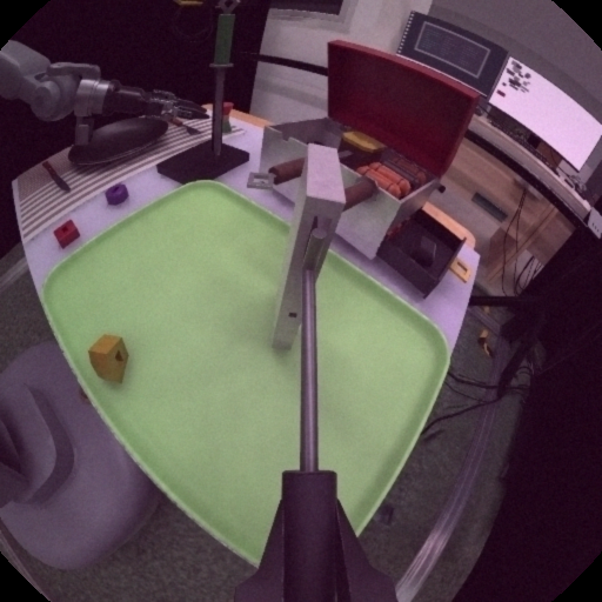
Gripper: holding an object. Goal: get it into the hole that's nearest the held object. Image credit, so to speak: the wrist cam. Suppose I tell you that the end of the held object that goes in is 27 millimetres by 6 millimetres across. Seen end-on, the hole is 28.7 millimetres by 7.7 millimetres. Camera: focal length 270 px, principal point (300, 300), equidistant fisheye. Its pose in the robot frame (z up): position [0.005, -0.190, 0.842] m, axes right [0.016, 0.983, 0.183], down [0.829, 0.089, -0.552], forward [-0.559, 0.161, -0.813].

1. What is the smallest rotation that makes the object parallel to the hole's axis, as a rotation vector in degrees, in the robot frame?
[0, -2, -2]

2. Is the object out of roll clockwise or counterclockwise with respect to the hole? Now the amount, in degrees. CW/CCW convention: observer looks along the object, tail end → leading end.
Counterclockwise, 1°

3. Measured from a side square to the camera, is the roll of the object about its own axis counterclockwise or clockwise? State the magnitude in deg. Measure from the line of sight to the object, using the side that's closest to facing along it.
Clockwise, 12°

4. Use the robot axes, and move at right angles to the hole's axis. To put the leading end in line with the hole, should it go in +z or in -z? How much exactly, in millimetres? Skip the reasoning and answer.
0 mm

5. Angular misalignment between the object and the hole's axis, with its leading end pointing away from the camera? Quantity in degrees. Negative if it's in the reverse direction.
-3

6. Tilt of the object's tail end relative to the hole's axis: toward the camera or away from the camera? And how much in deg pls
Away, 3°

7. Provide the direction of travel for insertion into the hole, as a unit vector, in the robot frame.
[-1.00, 0.05, 0.00]

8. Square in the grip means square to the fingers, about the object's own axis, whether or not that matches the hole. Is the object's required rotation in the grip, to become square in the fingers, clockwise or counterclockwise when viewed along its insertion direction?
Counterclockwise

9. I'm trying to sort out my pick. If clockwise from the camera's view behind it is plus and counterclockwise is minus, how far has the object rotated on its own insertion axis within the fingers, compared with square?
6°

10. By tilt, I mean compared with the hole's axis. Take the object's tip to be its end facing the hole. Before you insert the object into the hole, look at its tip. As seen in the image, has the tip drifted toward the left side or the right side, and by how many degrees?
The left side, 2 degrees

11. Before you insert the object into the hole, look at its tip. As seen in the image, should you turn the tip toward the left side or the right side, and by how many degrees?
The right side, 2 degrees
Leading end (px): (312, 249)
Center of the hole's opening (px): (316, 240)
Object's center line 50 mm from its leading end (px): (314, 356)
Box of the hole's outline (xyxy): [303, 216, 331, 261]
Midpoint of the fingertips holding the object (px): (308, 498)
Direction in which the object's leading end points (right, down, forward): [0.01, -0.85, 0.53]
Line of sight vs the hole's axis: 43°
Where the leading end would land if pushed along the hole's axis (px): (312, 240)
